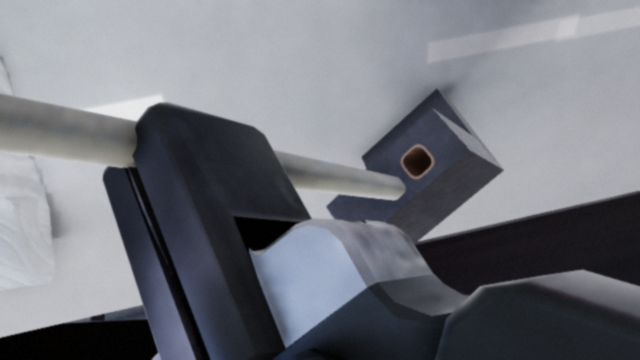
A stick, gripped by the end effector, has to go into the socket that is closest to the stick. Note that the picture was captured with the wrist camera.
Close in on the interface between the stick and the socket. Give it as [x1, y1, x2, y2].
[290, 120, 450, 280]
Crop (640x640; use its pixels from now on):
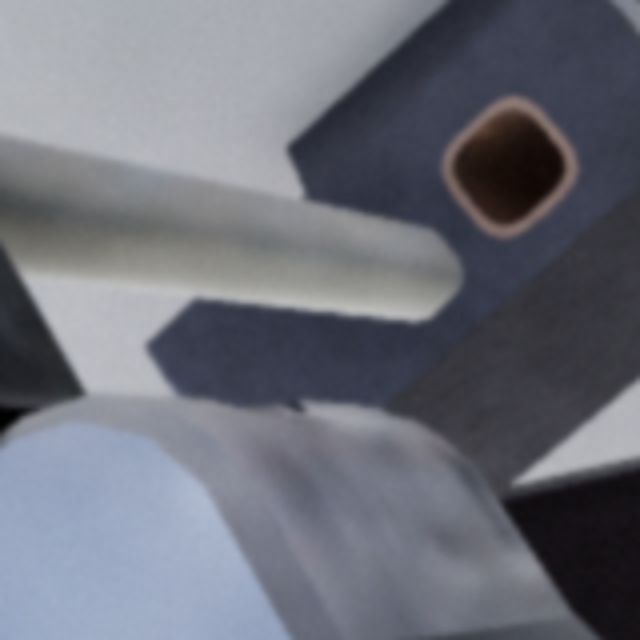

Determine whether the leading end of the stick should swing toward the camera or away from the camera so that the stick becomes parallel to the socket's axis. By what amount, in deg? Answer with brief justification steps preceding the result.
If it were straight, the stick would be seen about 23° from end-on
It's seen about 26° from end-on
Its tail end leans 26 - 23 = 3° away from the camera, so its leading end points toward the camera
Answer: 3° away

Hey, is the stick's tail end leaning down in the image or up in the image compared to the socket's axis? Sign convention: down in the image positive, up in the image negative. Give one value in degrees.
1

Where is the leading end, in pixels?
[425, 275]

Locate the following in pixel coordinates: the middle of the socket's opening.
[508, 167]

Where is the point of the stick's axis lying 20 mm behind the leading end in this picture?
[278, 250]

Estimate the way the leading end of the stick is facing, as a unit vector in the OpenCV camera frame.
[0.57, 0.09, 0.81]

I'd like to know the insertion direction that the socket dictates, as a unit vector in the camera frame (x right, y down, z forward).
[0.52, 0.10, 0.85]

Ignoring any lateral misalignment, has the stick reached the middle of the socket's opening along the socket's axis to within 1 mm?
No

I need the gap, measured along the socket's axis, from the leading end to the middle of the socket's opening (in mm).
9.6

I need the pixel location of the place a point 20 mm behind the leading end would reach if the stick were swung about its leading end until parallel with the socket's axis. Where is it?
[296, 248]

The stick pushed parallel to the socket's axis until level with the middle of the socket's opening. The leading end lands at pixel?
[475, 285]

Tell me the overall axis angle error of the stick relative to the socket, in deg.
3
